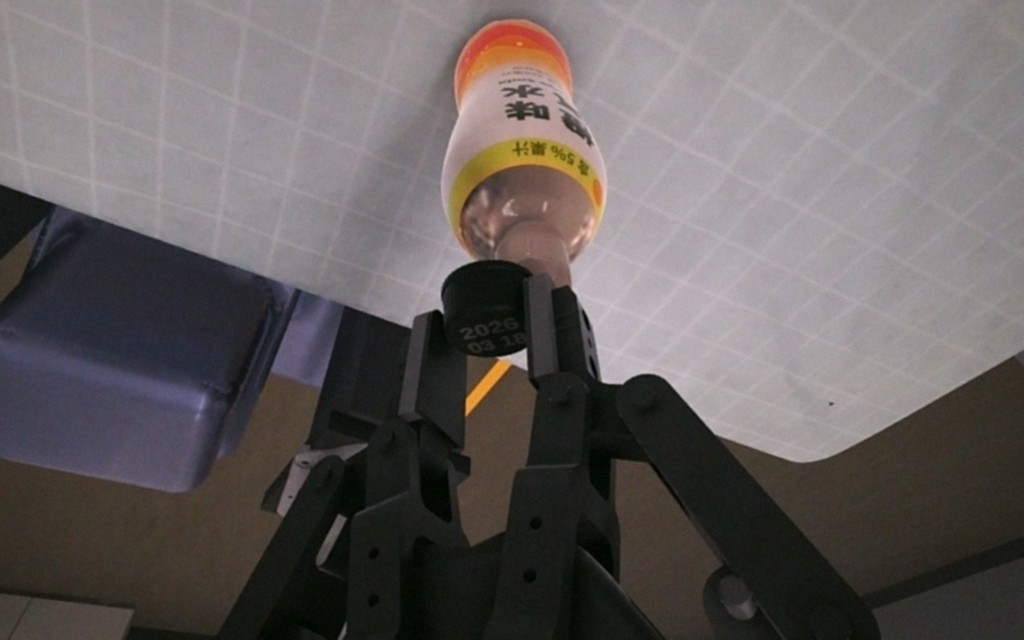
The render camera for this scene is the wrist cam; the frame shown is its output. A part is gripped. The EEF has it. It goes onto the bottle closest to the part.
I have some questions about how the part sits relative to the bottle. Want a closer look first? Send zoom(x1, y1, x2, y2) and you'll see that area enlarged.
zoom(350, 110, 600, 360)
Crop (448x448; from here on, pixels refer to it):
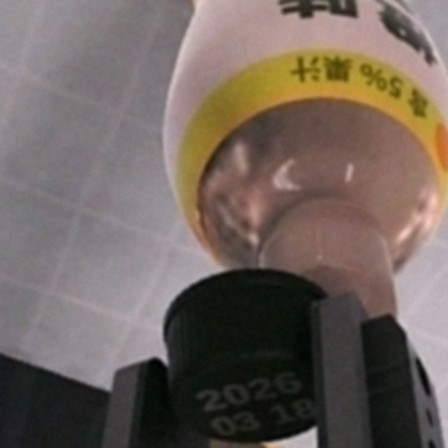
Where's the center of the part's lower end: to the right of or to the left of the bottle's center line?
Left
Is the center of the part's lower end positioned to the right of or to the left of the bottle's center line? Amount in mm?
Left, 14.0 mm
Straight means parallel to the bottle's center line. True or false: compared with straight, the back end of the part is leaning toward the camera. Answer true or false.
false
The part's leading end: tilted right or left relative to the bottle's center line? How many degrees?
Left, 1.9 deg
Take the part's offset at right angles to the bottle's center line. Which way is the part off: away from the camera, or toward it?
toward
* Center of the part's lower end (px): (251, 324)
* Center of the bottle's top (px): (329, 319)
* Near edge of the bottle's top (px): (328, 264)
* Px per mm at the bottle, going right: 5.5
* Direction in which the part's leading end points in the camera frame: [-0.08, -0.82, 0.56]
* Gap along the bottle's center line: 5.7 mm
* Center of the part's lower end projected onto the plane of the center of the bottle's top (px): (250, 302)
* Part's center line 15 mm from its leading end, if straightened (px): (251, 384)
